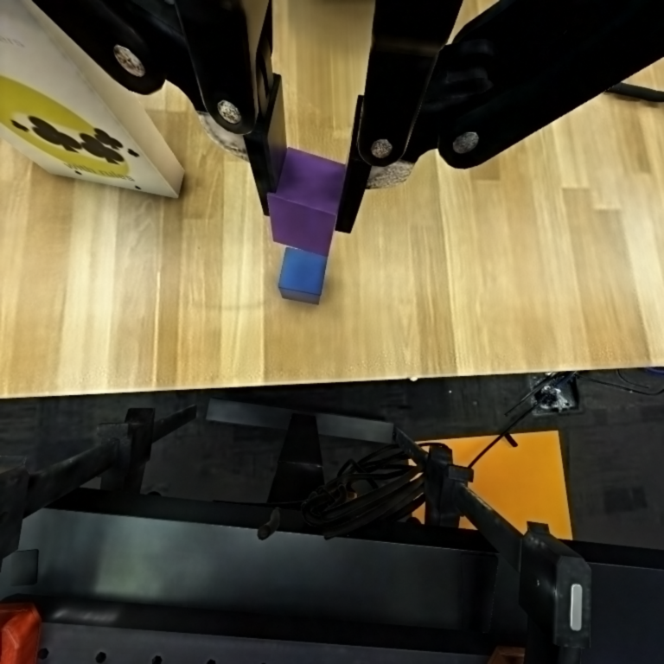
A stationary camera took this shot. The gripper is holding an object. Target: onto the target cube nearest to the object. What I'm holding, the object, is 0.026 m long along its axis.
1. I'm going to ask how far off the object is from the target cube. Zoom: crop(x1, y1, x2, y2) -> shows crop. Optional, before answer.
crop(230, 140, 430, 340)
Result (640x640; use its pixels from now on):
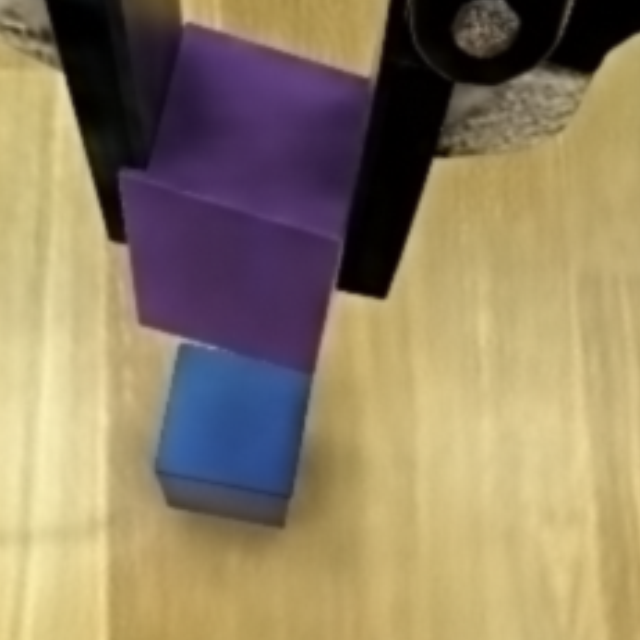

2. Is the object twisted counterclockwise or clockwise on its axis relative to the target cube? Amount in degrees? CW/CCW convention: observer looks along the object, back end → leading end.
6° clockwise

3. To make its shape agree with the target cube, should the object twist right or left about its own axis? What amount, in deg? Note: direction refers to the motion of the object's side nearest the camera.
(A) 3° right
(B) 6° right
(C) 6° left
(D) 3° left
B

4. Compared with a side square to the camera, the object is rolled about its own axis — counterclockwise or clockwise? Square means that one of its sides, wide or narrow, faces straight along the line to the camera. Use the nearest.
clockwise

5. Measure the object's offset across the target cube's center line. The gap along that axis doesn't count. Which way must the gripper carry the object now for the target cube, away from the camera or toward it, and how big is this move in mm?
Toward the camera, 8.3 mm.

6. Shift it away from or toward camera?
Toward
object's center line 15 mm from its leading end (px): (255, 198)
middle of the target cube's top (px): (235, 418)
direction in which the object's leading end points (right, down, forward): [-0.14, 0.32, 0.94]
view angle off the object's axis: 41°

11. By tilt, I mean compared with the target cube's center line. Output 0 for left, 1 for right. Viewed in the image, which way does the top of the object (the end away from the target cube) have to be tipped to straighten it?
0

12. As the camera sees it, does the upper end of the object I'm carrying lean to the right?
Yes

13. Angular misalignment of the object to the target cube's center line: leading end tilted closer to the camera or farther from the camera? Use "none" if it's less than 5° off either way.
closer

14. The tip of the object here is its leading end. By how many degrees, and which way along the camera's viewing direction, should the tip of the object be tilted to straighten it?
12° away from the camera
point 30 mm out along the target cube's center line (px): (233, 344)
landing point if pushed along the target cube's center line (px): (248, 376)
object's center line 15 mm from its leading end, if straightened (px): (251, 218)
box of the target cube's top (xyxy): [151, 339, 315, 499]
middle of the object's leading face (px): (250, 282)

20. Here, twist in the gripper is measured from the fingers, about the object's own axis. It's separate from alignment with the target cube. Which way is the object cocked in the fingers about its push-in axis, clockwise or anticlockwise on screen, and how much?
clockwise, 6°

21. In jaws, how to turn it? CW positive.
-6°
